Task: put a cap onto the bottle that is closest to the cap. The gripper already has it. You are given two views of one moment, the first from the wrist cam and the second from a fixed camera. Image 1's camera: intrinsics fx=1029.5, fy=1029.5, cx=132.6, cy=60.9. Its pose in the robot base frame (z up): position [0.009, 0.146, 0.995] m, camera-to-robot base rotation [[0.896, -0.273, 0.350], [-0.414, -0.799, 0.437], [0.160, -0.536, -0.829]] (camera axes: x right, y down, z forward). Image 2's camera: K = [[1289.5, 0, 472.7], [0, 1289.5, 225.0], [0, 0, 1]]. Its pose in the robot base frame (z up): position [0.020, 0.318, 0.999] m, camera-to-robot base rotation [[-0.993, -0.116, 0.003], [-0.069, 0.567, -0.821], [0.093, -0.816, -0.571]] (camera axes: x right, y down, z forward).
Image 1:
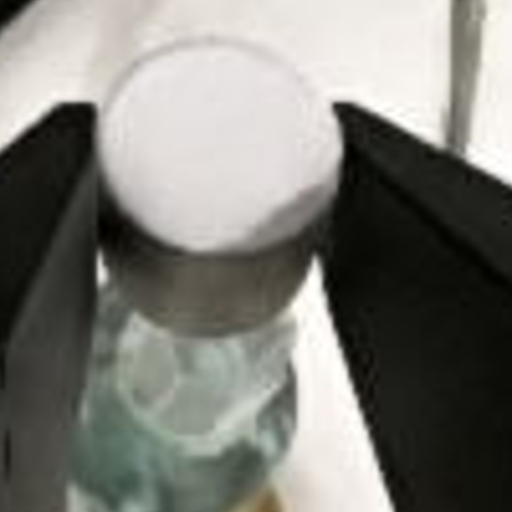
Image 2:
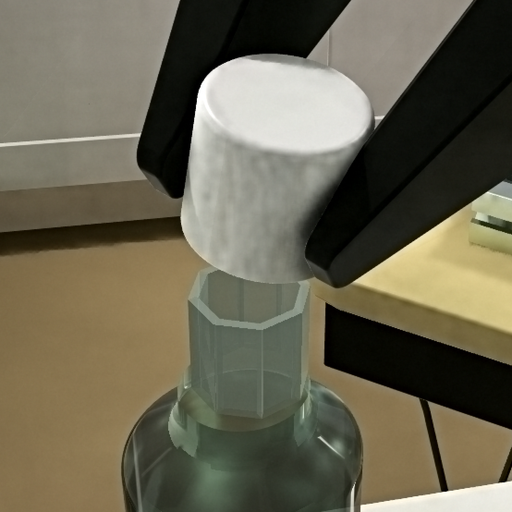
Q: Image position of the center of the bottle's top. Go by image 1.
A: [226, 326]

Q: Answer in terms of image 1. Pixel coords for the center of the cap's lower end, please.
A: [205, 233]

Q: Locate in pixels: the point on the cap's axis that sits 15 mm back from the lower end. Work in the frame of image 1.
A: [214, 168]

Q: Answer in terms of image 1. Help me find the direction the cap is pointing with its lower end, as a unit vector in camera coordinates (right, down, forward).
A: [0.00, 0.54, 0.84]

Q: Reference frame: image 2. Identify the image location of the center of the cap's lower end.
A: [266, 226]

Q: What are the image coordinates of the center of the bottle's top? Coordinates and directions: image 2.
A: [249, 291]

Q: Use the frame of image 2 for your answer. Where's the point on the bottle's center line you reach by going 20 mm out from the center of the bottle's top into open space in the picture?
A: [248, 177]

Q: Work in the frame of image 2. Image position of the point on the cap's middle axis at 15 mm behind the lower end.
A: [282, 139]

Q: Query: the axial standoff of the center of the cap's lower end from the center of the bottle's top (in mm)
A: 16.7

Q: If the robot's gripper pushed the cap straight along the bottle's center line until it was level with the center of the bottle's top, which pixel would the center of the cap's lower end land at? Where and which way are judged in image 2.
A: [266, 321]

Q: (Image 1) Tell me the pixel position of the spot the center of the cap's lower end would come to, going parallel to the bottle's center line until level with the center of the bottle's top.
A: [174, 288]

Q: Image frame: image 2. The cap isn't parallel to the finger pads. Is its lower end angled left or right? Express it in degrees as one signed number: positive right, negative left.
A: -1

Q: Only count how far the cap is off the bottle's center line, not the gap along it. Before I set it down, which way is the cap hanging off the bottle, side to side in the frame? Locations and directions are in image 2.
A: Right

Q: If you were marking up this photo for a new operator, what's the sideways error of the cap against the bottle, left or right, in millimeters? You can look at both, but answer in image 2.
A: Right, 2.4 mm

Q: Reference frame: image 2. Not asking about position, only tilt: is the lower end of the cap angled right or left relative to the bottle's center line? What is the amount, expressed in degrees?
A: 7° left

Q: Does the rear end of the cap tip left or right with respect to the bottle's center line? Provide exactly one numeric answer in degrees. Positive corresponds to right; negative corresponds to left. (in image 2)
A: 7

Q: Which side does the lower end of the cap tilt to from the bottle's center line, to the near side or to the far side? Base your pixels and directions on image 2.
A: Far side

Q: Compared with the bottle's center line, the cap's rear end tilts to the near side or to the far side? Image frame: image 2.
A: Near side

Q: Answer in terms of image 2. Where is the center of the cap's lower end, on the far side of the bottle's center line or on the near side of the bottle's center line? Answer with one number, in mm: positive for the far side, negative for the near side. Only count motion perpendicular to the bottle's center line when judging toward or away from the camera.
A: -7.0

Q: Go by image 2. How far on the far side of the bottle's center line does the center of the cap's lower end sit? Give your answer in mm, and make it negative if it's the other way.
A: -7.0
